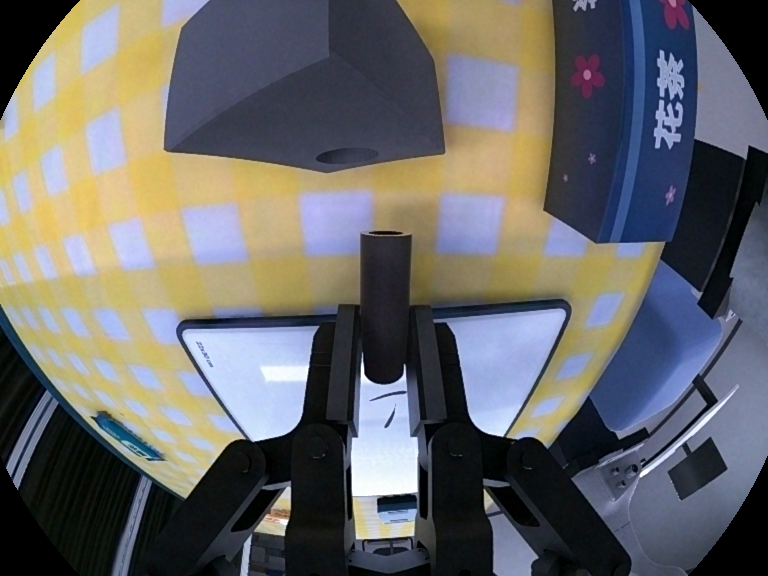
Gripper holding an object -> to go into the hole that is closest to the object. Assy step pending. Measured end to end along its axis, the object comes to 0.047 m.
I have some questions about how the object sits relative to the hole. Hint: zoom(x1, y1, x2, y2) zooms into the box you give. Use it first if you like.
zoom(180, 100, 490, 410)
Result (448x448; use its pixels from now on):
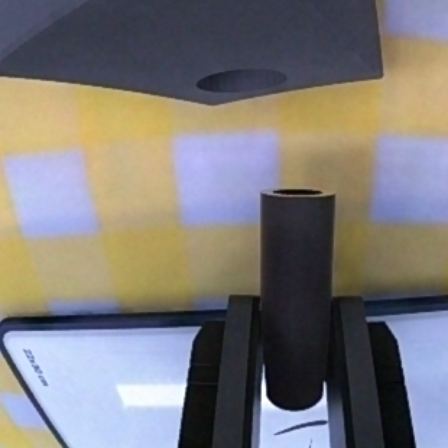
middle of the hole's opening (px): (241, 81)
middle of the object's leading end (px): (297, 190)
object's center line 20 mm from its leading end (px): (296, 285)
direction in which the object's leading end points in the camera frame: [0.01, -0.96, -0.27]
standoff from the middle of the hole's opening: 0.0208 m
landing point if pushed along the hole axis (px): (290, 89)
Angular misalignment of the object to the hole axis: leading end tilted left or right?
right
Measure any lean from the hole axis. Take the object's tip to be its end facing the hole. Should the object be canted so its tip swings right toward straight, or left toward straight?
Left
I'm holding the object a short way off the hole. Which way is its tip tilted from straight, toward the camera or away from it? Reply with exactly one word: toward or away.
toward
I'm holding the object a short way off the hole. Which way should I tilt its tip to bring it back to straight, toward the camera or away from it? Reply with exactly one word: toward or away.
away
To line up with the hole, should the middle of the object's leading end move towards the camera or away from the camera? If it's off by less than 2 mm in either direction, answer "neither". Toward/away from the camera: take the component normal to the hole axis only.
towards
